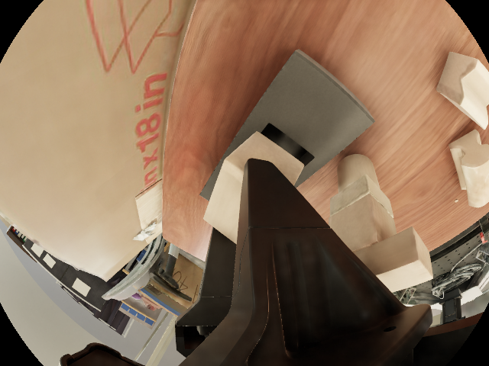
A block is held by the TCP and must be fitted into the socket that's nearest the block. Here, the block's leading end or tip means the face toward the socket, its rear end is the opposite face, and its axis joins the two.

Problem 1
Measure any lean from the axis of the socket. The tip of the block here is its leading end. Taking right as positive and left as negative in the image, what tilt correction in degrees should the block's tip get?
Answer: -11°
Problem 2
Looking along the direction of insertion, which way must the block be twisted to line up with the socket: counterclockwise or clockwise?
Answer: clockwise
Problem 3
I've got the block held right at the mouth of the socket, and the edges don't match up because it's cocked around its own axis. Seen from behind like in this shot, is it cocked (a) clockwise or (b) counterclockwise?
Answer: b
